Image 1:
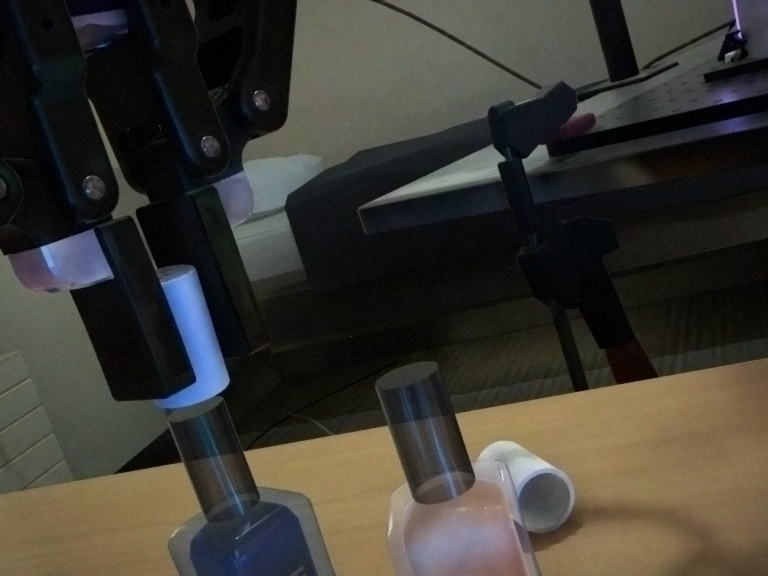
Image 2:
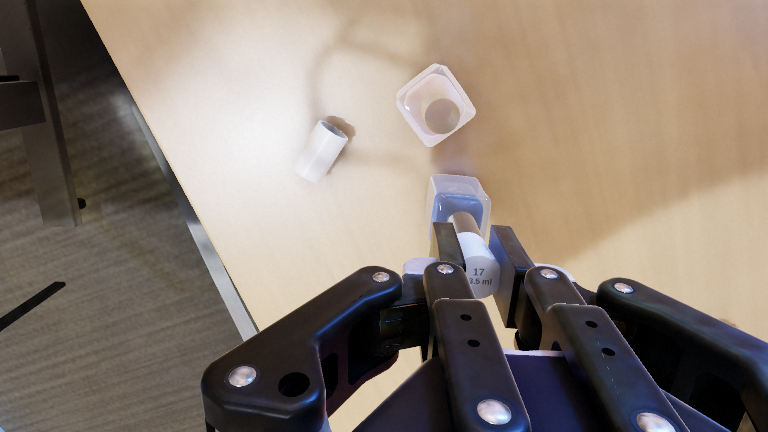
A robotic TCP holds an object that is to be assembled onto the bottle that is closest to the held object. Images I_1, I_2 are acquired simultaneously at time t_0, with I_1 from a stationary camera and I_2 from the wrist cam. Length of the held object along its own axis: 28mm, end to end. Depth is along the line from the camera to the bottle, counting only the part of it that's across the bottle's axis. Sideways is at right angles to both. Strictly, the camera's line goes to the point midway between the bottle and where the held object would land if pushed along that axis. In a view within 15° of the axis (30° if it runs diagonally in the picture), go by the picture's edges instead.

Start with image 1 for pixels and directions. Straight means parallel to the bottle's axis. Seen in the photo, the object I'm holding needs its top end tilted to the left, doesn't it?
Yes
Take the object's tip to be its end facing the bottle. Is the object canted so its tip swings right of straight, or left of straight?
Left
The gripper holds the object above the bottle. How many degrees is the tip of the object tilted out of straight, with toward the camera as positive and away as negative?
-6°
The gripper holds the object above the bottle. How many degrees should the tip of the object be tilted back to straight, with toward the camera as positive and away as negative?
+6°
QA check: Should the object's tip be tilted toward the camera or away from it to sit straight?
The tip should be tilted 6° toward the camera.
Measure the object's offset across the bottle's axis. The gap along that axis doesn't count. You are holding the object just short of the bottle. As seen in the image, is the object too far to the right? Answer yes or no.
Yes
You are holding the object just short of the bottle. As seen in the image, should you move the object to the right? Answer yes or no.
No
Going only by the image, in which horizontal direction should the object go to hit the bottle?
Leftward
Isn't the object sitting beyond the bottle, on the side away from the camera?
Yes
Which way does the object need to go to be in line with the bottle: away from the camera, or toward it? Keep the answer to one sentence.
It needs to go toward the camera.
